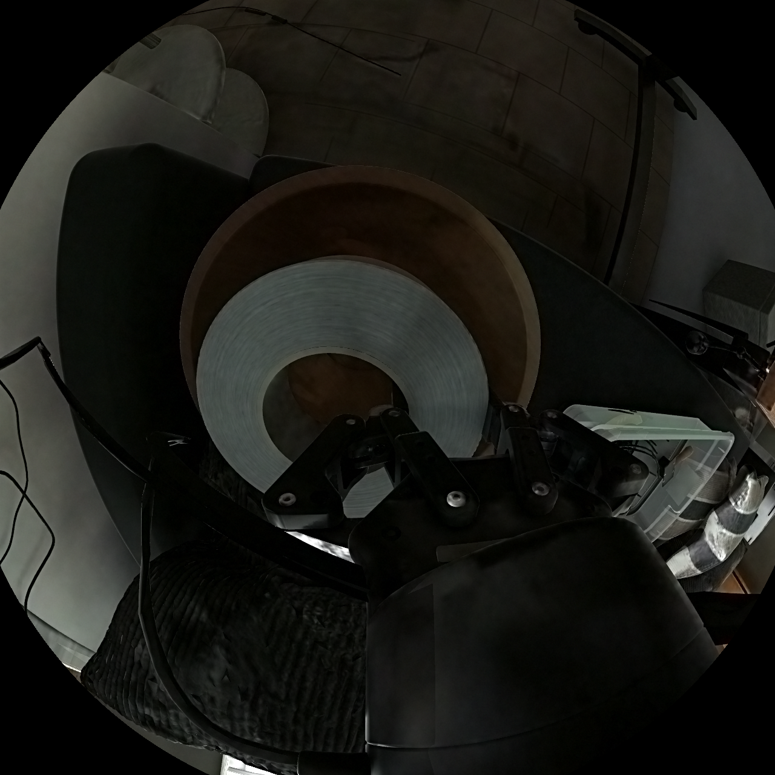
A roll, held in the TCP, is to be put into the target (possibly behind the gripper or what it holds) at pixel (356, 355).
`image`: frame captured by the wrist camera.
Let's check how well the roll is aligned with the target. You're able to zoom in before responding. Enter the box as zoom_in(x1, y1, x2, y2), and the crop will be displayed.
zoom_in(90, 100, 550, 560)
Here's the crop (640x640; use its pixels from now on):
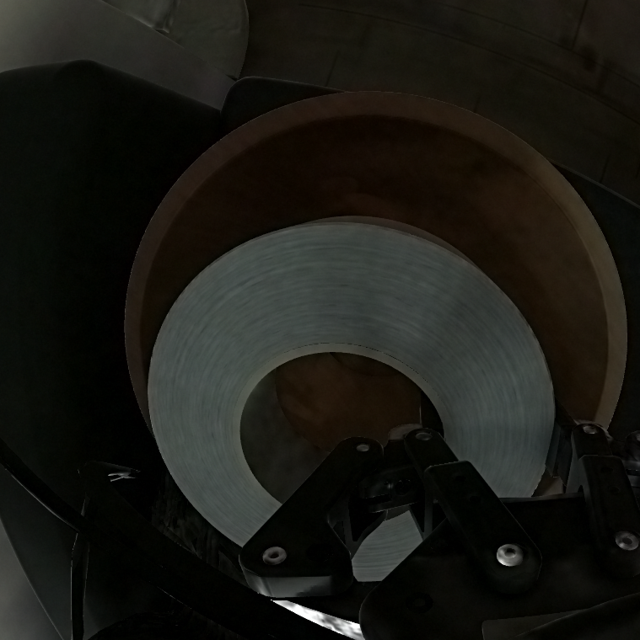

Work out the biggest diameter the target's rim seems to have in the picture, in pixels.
370 px

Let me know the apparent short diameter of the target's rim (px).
347 px

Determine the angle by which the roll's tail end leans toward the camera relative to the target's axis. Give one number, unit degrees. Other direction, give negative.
-2

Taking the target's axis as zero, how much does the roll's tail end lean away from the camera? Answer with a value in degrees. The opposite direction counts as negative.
+2

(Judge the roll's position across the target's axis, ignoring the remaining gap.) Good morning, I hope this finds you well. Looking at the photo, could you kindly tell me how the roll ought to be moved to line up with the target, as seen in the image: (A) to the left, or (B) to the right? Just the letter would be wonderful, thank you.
B

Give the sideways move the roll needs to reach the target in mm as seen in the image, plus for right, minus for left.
+4 mm

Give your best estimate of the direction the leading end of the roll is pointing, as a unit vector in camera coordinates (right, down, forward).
[-0.02, -0.47, 0.88]

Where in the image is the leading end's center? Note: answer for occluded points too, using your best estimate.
(354, 390)

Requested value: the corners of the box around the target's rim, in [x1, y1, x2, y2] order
[191, 156, 560, 505]

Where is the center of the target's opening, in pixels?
(370, 355)

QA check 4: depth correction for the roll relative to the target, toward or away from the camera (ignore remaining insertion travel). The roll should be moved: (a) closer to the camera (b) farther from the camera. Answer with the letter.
b

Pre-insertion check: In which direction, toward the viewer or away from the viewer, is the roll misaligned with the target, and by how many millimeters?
Toward the viewer, 12 mm

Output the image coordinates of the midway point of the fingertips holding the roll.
(483, 407)
